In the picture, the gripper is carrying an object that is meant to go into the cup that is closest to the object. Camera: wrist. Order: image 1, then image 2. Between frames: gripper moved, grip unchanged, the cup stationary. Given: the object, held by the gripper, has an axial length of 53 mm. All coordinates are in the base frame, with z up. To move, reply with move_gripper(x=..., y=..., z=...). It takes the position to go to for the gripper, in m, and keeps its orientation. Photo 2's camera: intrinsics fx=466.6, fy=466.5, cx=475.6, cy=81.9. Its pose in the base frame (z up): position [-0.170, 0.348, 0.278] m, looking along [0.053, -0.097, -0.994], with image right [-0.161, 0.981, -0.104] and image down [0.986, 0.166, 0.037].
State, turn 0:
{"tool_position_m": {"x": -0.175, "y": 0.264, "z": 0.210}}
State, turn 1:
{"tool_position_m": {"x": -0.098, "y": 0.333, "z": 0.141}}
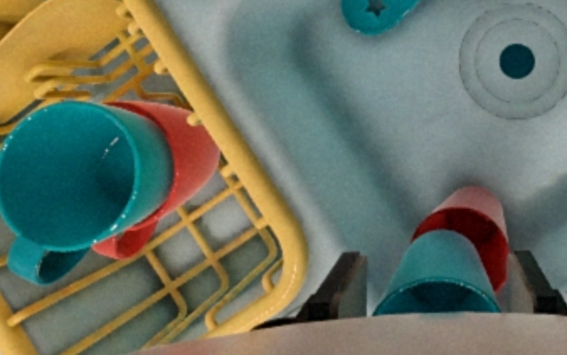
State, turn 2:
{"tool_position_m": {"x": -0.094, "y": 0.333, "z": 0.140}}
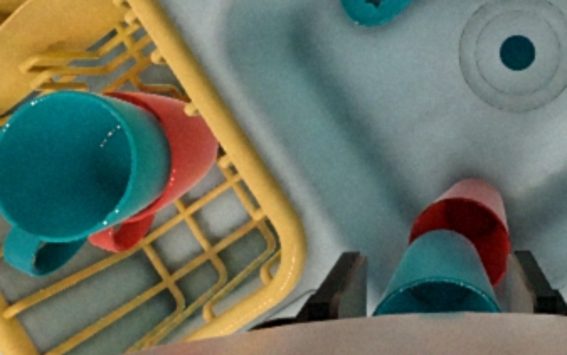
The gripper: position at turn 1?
{"x": -0.098, "y": 0.333, "z": 0.141}

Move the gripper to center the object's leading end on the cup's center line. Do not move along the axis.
move_gripper(x=-0.101, y=0.338, z=0.140)
